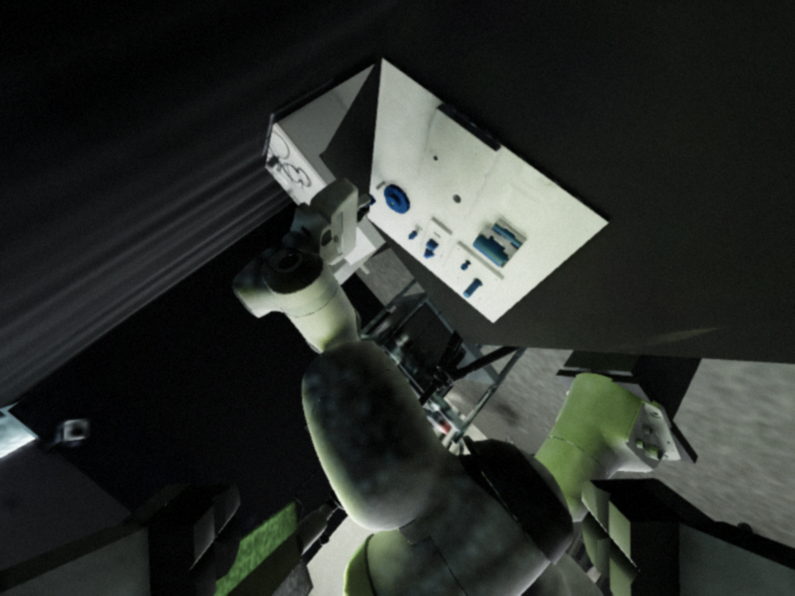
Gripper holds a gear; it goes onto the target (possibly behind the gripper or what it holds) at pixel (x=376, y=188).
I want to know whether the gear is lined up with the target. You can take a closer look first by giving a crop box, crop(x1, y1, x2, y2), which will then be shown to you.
crop(310, 150, 420, 260)
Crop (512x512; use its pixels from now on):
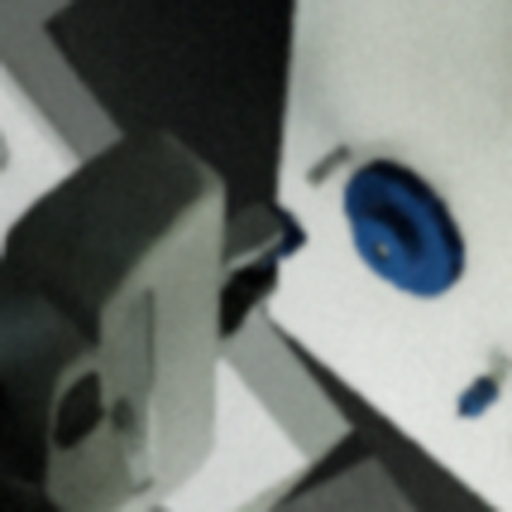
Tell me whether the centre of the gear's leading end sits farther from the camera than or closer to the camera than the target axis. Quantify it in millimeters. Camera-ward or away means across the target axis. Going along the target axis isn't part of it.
Can't tell exactly from this view: probably between 9 mm closer and 8 mm farther. A closer look or another angle would help.
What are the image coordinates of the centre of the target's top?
(311, 179)
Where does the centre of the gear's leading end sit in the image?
(287, 225)
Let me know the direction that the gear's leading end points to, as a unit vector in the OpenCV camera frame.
[0.65, -0.66, 0.37]
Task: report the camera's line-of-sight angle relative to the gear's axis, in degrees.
61°
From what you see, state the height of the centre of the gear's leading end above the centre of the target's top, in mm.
20 mm
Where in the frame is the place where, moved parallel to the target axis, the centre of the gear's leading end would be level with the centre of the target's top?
(319, 199)
